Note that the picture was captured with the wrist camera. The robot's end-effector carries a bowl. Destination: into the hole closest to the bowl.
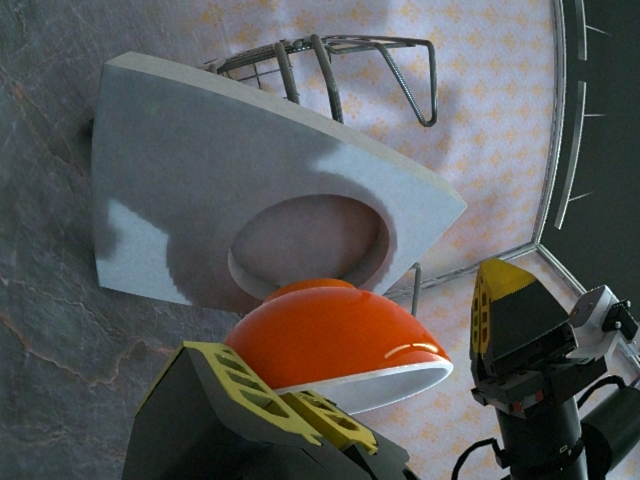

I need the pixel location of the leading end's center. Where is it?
(310, 305)
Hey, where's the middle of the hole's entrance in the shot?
(311, 261)
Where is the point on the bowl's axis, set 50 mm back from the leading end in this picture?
(327, 394)
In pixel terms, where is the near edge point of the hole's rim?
(299, 196)
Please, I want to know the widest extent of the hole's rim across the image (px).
163 px
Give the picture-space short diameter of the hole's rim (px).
108 px
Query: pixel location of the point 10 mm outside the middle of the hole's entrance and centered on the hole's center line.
(314, 276)
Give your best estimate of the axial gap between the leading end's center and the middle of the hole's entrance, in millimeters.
13 mm
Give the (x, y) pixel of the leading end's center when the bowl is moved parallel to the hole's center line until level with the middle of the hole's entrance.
(306, 286)
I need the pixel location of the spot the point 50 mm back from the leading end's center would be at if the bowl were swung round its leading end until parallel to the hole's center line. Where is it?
(328, 392)
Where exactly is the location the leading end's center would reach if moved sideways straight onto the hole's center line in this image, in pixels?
(315, 281)
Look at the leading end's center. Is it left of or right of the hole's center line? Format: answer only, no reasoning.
left
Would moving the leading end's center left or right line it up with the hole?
right
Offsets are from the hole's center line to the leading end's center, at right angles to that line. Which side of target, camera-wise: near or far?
Far.
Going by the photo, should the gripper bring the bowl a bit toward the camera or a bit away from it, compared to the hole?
A bit toward the camera, 21 mm.
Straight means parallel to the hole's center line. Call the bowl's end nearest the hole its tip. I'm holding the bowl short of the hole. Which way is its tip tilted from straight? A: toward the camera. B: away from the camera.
A
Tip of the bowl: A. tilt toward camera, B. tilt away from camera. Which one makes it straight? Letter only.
B
